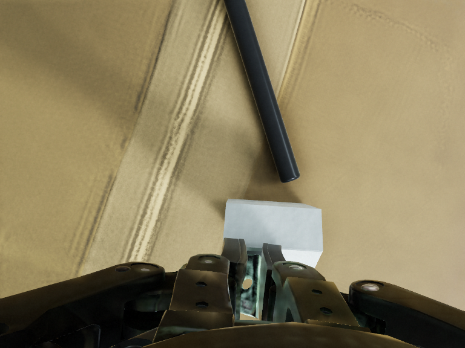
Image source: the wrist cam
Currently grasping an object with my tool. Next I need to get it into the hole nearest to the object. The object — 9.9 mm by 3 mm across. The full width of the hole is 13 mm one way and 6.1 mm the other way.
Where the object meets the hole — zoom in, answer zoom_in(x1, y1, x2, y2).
zoom_in(220, 228, 340, 348)
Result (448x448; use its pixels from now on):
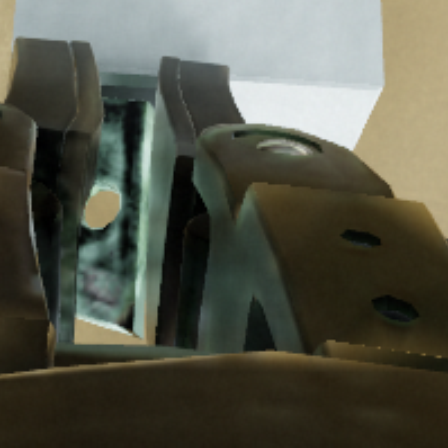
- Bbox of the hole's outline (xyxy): [47, 81, 167, 109]
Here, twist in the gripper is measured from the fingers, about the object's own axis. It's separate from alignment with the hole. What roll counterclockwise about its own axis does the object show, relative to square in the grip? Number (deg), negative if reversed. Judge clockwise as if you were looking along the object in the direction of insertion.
21
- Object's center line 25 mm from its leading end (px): [94, 330]
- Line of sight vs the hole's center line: 68°
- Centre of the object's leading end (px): [108, 95]
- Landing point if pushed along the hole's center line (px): [108, 86]
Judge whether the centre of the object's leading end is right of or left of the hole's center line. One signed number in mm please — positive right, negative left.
0.2
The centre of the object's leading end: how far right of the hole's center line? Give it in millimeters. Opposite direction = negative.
0.2
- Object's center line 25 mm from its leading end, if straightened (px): [96, 329]
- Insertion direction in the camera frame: [0.07, -0.85, 0.52]
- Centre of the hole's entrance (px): [106, 95]
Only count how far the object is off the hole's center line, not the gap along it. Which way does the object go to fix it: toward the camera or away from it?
Away from the camera, 2.7 mm.
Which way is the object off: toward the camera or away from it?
Toward the camera, 2.7 mm.
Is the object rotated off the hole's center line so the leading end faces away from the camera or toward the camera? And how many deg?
Toward, 1°
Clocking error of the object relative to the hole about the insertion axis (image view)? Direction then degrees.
CCW 20 deg
